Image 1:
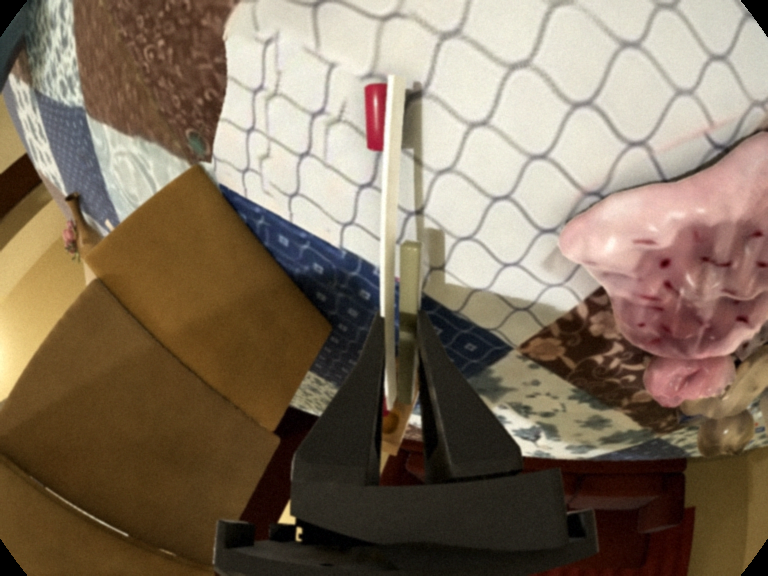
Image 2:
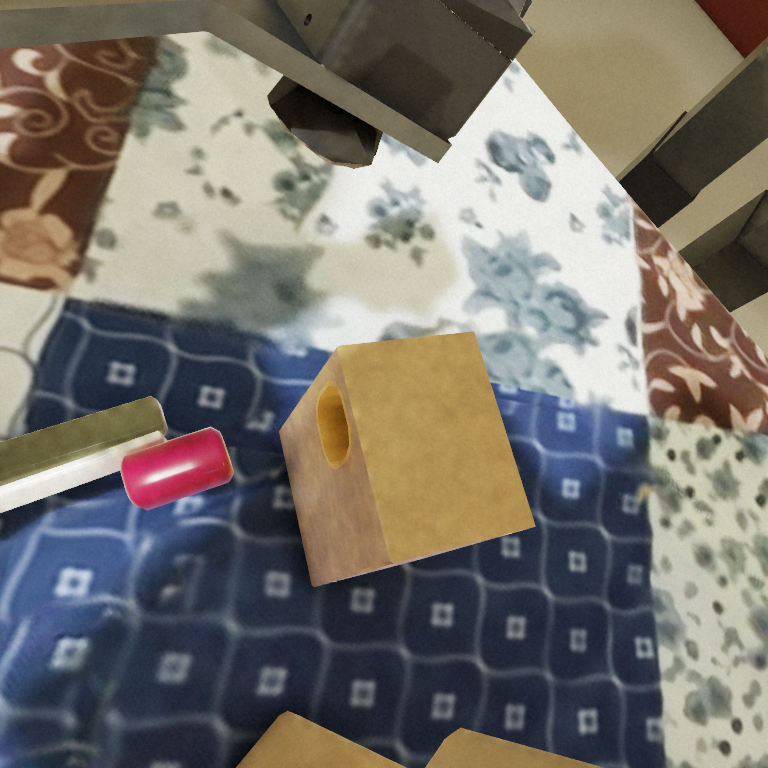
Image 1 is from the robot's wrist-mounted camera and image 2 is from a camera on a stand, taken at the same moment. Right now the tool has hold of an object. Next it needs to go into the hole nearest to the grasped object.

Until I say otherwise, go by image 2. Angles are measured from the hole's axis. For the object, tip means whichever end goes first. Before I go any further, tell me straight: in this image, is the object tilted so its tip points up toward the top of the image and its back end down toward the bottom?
Yes

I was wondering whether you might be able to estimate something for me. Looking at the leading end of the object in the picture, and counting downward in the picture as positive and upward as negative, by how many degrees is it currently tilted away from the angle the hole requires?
-8.8°

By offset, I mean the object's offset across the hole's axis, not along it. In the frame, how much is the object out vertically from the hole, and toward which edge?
2 mm, toward the bottom edge

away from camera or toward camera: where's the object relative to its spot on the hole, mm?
toward camera, 2 mm

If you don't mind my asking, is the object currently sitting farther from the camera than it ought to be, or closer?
closer

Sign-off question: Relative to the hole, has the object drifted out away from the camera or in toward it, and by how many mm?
In toward the camera, 2 mm

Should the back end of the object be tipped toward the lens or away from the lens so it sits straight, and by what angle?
Toward the lens, 11.3°

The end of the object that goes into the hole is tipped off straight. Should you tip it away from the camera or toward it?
away

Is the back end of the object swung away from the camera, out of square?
Yes
